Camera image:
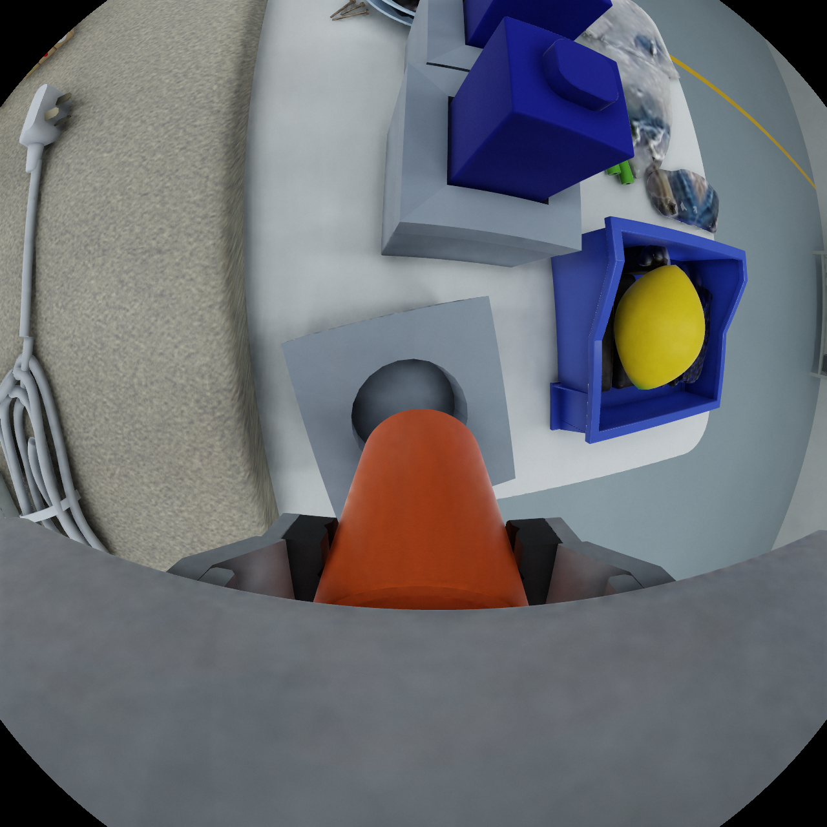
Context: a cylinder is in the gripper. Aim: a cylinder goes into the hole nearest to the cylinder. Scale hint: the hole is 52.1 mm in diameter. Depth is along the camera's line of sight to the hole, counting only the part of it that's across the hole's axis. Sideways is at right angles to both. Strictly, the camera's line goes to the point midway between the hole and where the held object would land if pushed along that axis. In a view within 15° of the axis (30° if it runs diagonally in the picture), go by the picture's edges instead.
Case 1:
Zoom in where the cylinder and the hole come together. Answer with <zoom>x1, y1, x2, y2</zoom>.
<zoom>270, 210, 620, 560</zoom>
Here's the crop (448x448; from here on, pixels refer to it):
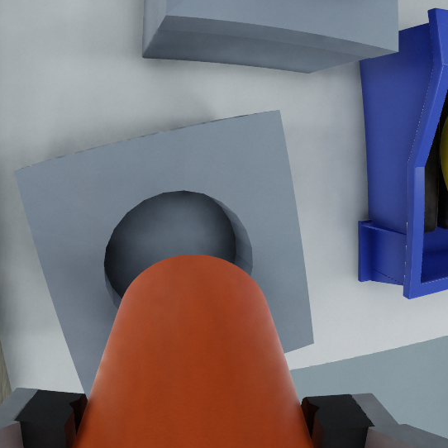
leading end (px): (193, 325)
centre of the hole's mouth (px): (180, 267)
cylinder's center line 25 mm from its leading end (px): (193, 369)
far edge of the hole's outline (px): (215, 325)
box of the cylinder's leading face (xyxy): [118, 253, 269, 386]
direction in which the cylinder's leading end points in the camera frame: [0.02, -0.34, 0.94]
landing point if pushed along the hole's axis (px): (183, 305)
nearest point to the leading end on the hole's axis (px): (191, 282)

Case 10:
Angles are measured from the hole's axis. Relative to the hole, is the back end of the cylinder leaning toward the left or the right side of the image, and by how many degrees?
Toward the left side, 13.0 degrees

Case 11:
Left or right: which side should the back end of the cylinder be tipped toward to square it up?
Right

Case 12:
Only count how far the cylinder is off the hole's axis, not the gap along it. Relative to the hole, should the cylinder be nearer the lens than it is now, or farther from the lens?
Nearer

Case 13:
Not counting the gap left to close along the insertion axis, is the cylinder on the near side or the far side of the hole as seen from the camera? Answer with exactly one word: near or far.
far
